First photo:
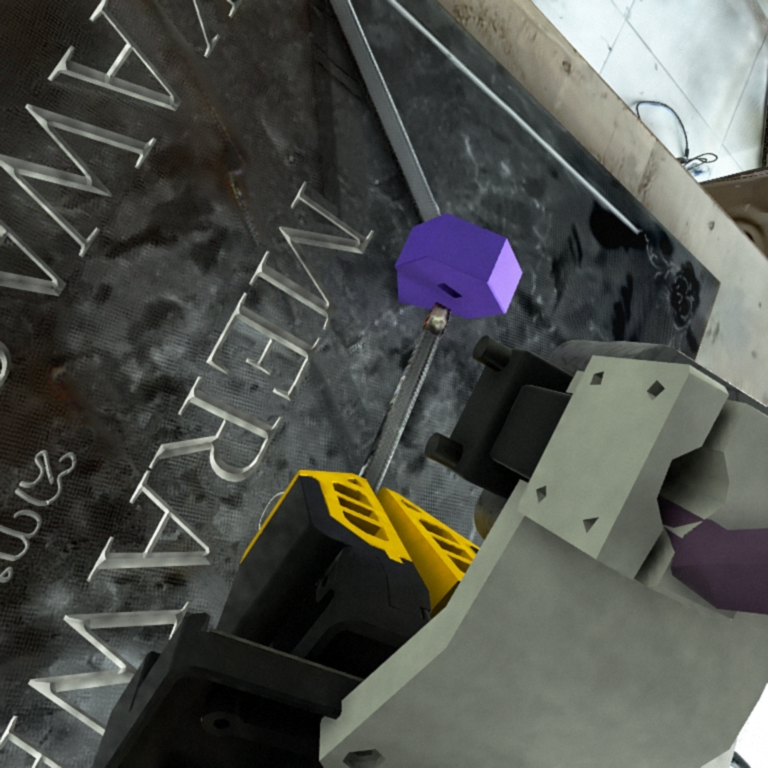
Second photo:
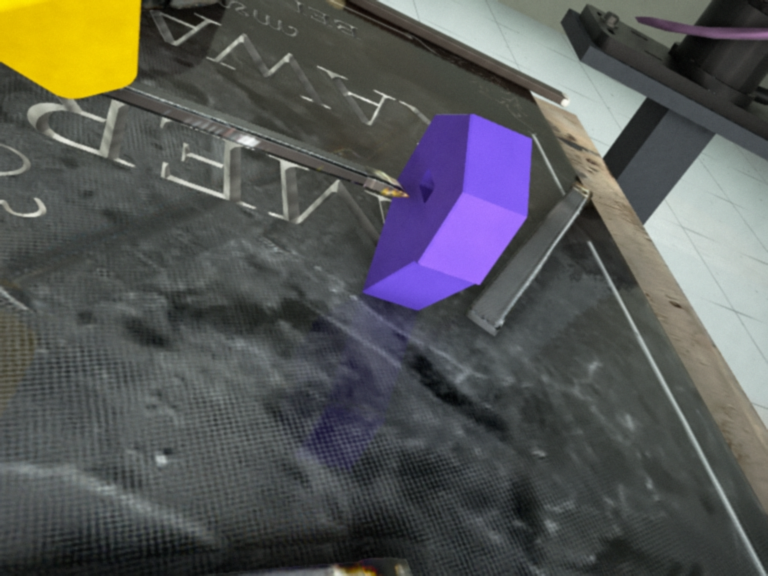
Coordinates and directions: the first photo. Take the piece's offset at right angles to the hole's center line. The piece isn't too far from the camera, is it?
Yes, it is.

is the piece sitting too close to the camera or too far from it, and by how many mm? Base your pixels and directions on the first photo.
too far from the camera, 3.0 mm

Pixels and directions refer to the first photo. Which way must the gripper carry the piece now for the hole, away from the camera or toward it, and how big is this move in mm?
Toward the camera, 3.0 mm.

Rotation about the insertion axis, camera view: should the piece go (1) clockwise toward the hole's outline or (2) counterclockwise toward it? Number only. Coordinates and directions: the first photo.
1

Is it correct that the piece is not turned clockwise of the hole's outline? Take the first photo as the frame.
Yes

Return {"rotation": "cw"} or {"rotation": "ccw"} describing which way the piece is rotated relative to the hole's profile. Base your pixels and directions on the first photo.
{"rotation": "ccw"}
